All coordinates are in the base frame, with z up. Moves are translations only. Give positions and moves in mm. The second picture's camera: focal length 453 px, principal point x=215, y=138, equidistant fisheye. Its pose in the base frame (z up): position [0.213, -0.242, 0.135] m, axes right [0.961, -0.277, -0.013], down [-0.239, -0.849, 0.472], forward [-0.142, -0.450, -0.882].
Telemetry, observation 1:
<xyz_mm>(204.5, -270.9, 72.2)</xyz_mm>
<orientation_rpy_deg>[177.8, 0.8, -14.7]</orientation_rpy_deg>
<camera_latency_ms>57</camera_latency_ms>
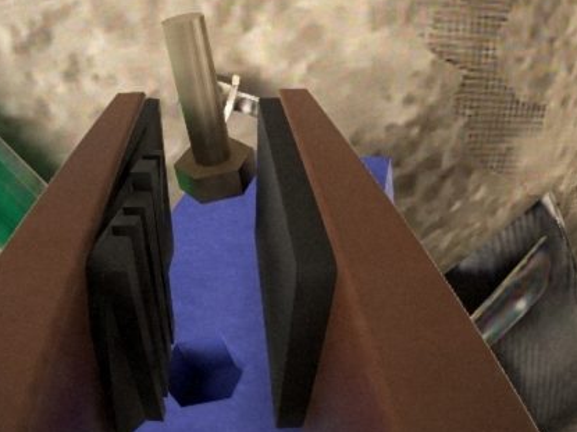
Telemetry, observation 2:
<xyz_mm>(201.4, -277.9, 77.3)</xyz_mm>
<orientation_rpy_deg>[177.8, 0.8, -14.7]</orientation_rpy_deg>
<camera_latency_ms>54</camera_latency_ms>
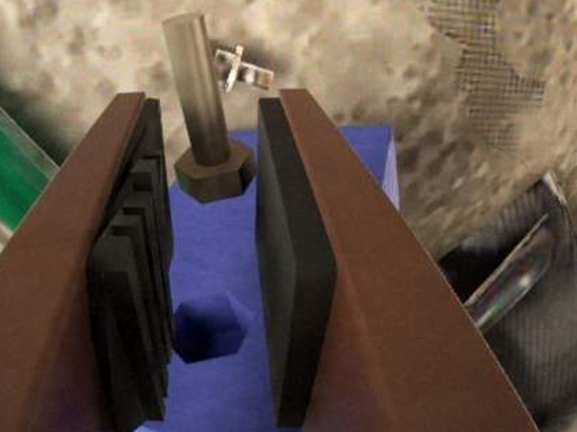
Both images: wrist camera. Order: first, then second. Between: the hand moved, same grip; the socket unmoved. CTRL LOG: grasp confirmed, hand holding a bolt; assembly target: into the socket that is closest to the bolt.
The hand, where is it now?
(201.4, -277.9, 77.3)
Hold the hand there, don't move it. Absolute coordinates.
(201.4, -277.9, 77.3)
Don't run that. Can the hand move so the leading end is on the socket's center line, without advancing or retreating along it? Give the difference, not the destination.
(-10.3, 0.0, 4.9)
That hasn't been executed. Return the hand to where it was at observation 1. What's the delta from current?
(3.1, 7.0, -5.1)
